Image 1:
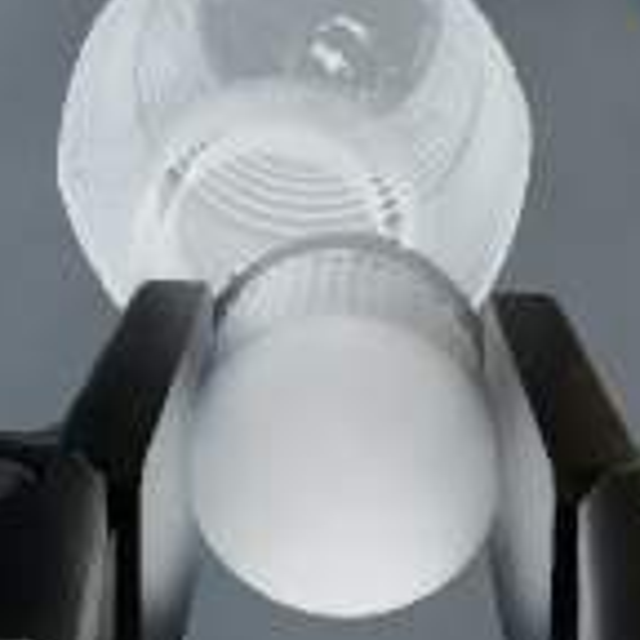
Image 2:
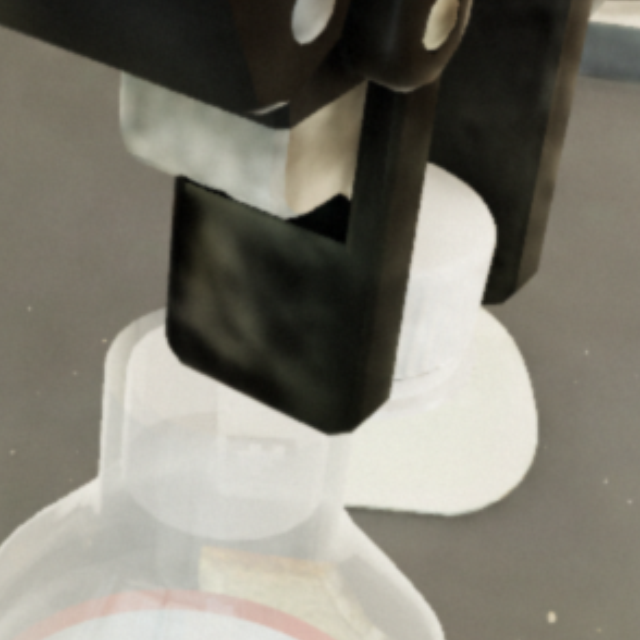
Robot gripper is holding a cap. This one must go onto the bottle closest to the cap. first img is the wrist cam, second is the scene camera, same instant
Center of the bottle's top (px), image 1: [270, 267]
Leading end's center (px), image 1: [342, 375]
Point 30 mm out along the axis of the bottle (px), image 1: [243, 406]
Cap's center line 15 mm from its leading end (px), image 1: [341, 460]
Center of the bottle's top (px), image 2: [233, 373]
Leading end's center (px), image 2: [340, 338]
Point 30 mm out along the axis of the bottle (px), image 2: [261, 120]
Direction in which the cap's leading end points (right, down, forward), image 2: [-0.05, 0.82, 0.57]
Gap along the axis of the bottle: 4.7 mm
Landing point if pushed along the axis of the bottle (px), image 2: [334, 375]
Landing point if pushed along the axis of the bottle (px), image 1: [343, 354]
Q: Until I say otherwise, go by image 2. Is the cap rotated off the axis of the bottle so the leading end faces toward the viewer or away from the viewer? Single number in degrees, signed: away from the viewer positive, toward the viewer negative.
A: +1
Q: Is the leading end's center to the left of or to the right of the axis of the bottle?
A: Right
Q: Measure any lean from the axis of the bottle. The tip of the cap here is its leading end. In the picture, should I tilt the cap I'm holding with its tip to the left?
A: No
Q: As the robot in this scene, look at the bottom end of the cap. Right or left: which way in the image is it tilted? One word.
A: left
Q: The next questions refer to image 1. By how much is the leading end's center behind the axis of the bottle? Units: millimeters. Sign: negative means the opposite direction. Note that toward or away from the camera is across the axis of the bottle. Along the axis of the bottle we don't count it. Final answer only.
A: +7.4
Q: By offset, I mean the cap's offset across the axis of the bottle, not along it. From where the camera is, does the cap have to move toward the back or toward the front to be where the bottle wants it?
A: front
